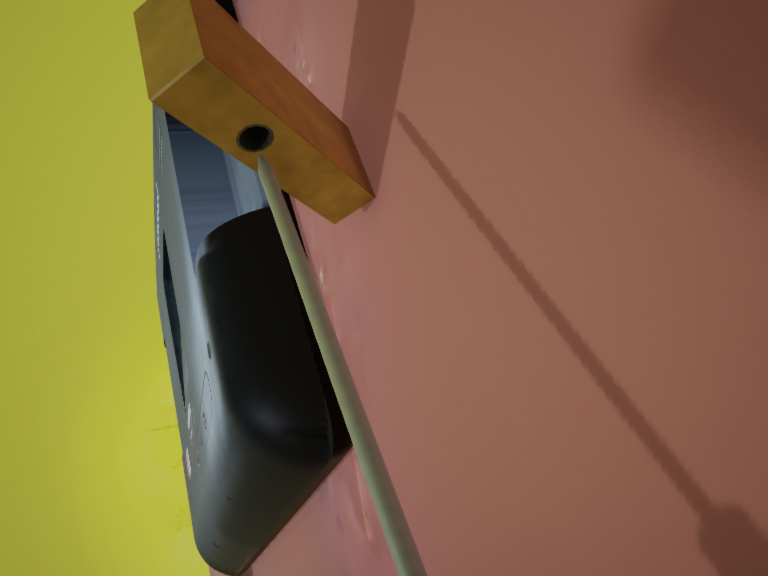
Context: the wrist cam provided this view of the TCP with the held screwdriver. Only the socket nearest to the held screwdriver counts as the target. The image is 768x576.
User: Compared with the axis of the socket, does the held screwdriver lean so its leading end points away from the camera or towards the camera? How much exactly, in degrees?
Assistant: Away, 13.2°
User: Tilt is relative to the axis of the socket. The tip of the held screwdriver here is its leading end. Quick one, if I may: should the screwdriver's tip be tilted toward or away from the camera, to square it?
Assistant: Toward
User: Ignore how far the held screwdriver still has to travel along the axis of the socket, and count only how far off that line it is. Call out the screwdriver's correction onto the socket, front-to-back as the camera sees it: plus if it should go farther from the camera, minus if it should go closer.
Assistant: -2 mm
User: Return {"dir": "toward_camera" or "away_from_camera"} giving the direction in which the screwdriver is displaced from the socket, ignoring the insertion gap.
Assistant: {"dir": "away_from_camera"}
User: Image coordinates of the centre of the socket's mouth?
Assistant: [255, 138]
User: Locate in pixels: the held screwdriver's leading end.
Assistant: [260, 157]
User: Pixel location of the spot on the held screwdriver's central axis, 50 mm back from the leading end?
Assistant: [304, 277]
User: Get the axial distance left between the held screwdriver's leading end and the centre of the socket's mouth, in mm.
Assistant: 6 mm
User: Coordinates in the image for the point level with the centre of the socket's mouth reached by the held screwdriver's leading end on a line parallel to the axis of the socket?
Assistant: [256, 142]
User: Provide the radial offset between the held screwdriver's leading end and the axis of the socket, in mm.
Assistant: 2 mm
